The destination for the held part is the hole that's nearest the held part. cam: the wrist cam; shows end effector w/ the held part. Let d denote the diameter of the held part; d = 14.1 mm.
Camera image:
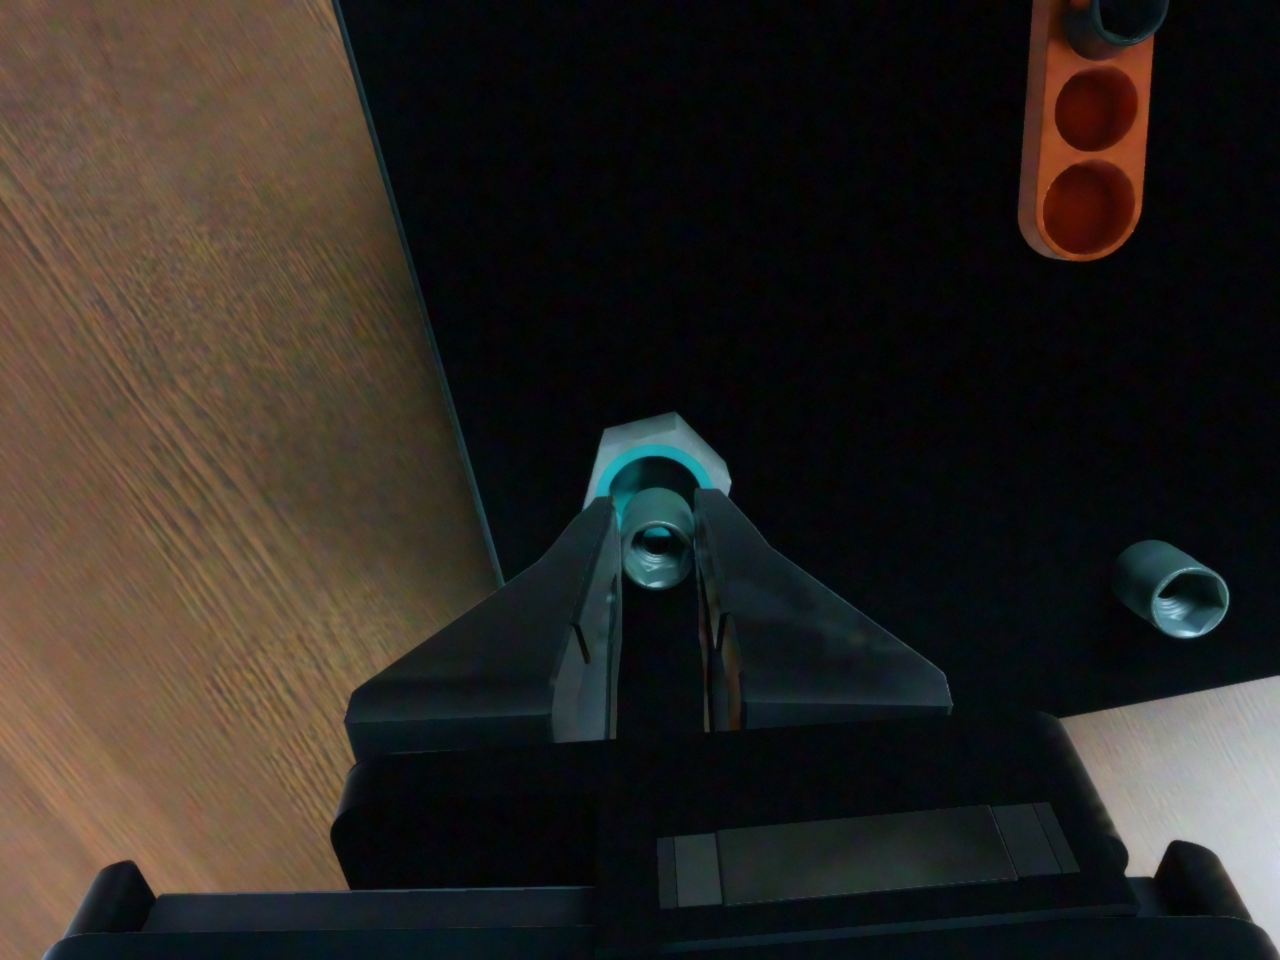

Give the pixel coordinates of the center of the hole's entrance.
[654, 503]
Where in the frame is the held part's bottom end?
[656, 520]
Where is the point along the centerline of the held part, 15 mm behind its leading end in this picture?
[657, 548]
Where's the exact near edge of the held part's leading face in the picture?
[657, 486]
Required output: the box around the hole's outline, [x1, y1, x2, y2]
[606, 455, 703, 549]
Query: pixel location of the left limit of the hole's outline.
[606, 501]
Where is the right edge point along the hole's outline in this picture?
[703, 504]
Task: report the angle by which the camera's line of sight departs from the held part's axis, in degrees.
19.6°
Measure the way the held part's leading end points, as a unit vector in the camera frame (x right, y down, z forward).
[0.02, -0.29, 0.96]
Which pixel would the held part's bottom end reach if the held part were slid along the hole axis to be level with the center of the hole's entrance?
[656, 518]
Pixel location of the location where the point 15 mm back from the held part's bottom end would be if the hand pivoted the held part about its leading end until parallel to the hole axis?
[656, 545]
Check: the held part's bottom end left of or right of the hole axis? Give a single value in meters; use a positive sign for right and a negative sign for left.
+0.0005
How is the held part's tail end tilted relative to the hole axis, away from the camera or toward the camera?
Away
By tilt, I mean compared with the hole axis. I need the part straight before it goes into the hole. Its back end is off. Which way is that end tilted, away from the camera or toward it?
Away from the camera.
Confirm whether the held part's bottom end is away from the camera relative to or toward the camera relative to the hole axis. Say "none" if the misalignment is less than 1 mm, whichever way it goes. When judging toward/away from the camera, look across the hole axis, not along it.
Away
